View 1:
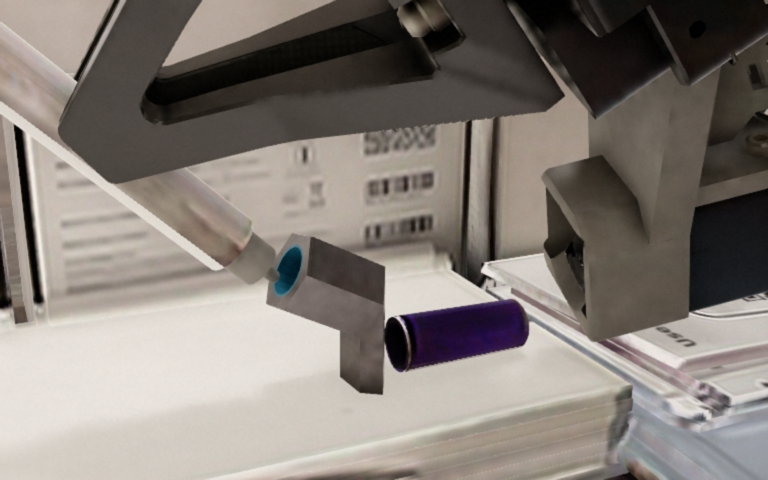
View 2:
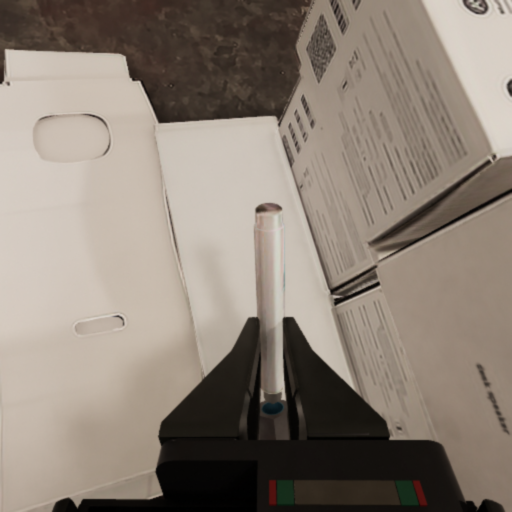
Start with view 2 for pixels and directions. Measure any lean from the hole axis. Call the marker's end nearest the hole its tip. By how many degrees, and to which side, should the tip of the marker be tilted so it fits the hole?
3.8° to the right
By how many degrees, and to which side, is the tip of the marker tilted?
3.8° to the left
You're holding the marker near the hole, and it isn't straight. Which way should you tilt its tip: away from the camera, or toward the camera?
toward
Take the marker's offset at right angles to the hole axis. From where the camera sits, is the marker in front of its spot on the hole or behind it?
behind
